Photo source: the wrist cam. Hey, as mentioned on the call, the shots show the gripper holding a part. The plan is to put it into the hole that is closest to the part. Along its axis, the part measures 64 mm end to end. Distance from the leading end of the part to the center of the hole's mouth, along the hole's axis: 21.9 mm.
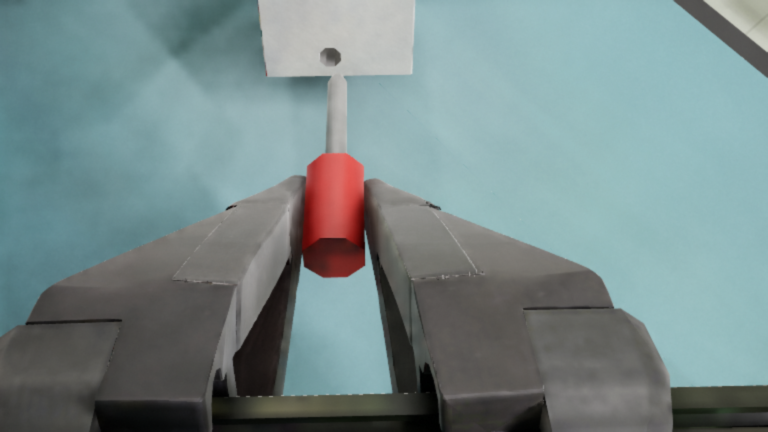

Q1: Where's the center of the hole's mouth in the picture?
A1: (330, 57)
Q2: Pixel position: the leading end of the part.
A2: (337, 76)
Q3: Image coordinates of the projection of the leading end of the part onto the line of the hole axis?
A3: (329, 100)
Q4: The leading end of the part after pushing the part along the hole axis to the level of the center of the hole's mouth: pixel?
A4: (337, 34)
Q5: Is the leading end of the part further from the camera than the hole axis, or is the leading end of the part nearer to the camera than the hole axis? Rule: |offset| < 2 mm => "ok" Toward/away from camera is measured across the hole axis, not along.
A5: Nearer
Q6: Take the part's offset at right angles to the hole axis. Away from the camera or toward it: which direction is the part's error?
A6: Toward the camera.
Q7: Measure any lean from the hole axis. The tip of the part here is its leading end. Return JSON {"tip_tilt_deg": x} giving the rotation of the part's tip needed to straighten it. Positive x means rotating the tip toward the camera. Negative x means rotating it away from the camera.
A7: {"tip_tilt_deg": -2.7}
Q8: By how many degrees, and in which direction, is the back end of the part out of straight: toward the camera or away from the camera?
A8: 2.7°, away from the camera
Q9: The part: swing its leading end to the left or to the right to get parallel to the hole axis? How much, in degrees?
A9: 0.6° left
